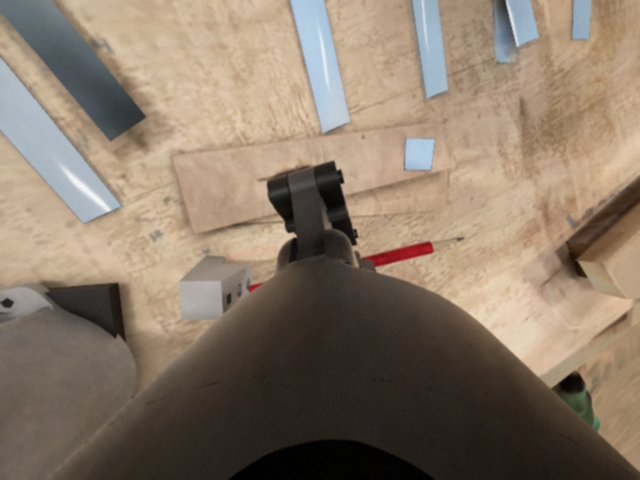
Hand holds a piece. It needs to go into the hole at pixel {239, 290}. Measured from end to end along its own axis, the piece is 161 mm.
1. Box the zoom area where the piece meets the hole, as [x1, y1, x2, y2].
[190, 250, 290, 350]
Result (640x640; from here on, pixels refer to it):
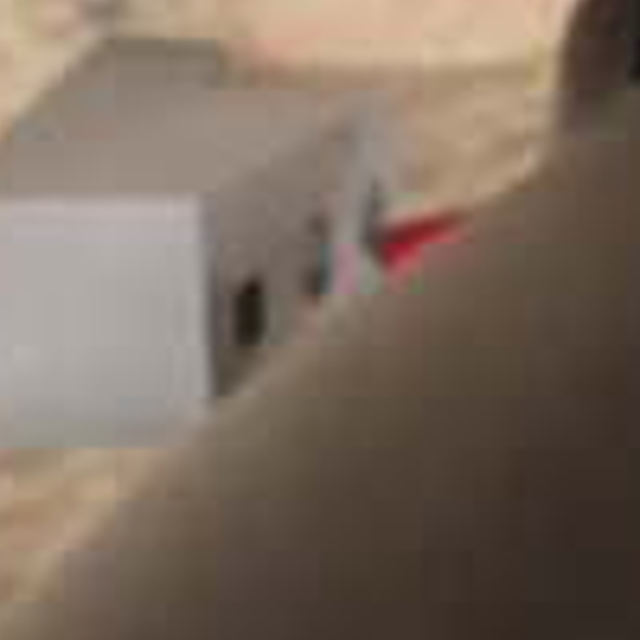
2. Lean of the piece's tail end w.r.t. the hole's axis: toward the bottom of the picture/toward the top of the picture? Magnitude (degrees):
up, 13 degrees
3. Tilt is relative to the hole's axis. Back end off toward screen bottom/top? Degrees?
Toward screen top, 13°
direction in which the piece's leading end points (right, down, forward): [-0.96, 0.25, 0.09]
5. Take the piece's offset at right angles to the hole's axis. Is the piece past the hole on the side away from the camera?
No
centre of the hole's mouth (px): [318, 259]
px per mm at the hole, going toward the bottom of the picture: 8.1
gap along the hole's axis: 12 mm
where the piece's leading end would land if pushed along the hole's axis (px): [293, 268]
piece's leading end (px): [391, 268]
